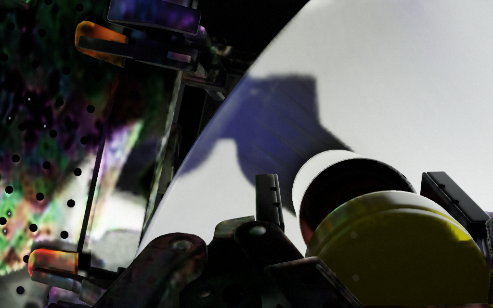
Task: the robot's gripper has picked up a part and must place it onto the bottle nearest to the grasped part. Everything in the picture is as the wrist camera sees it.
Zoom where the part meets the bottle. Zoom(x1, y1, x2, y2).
zoom(213, 28, 493, 308)
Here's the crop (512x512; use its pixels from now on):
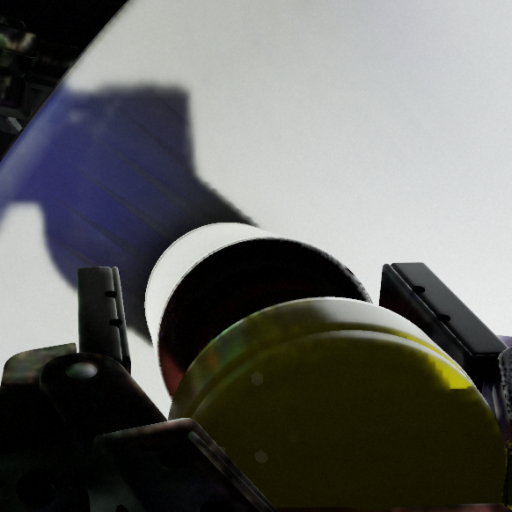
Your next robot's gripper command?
Swing the part's back end 3.0° left and 15.8° toward the top of the picture, pivoting on its leading end. Move the part 7.9 mm right and 3.3 mm toward the bottom of the picture. Then slide it straight on.
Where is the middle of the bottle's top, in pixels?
x=290, y=371
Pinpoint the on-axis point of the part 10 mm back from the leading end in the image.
x=333, y=474
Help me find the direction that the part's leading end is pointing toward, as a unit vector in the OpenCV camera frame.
[0.00, -0.32, 0.95]
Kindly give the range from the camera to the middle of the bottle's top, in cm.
18.9 cm
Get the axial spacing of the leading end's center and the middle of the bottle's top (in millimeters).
57.6
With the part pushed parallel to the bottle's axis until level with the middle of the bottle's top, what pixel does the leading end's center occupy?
x=249, y=353
